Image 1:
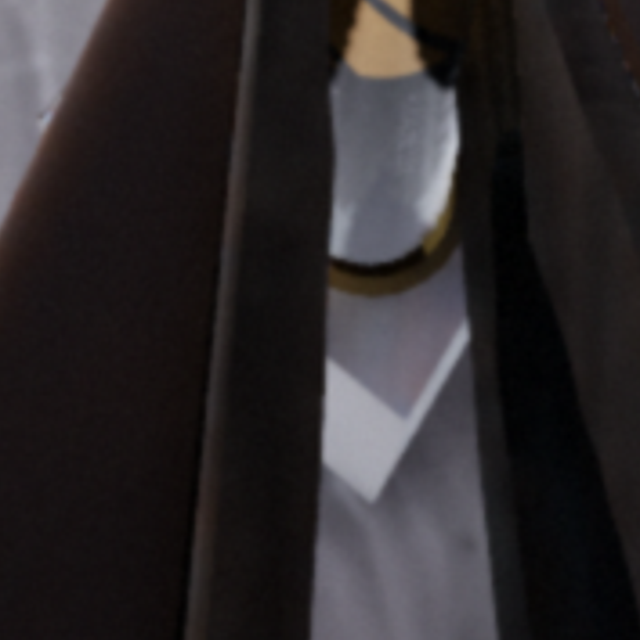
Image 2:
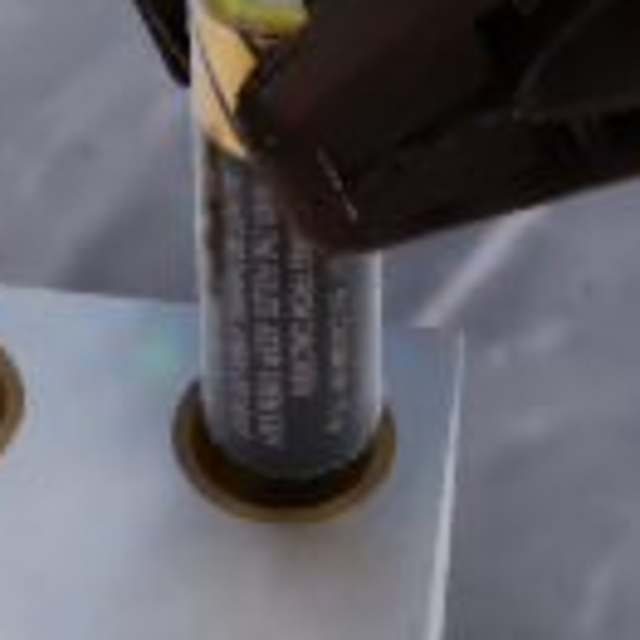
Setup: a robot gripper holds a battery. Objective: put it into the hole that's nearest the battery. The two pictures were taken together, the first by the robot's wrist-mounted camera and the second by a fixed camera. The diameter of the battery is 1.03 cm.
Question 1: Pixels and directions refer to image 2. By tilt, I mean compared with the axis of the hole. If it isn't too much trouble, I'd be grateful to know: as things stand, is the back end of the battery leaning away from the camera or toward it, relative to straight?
Toward
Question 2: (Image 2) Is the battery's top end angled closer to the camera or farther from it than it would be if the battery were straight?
It's angled closer to the camera.
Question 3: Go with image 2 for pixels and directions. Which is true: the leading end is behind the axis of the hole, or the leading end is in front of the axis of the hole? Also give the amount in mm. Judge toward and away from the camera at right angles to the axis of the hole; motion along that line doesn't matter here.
in front, 0.1 mm
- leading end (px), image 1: (366, 178)
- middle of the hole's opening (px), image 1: (370, 182)
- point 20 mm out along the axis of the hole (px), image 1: (383, 87)
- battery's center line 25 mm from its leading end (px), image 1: (376, 16)
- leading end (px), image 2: (293, 411)
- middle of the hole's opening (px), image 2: (284, 435)
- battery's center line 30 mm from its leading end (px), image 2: (284, 96)
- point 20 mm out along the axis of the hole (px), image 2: (296, 217)
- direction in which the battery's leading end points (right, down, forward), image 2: [0.03, 0.59, 0.81]
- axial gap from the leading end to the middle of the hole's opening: 2.4 mm
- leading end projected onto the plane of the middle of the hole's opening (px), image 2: (291, 437)
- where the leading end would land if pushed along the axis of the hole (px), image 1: (365, 188)
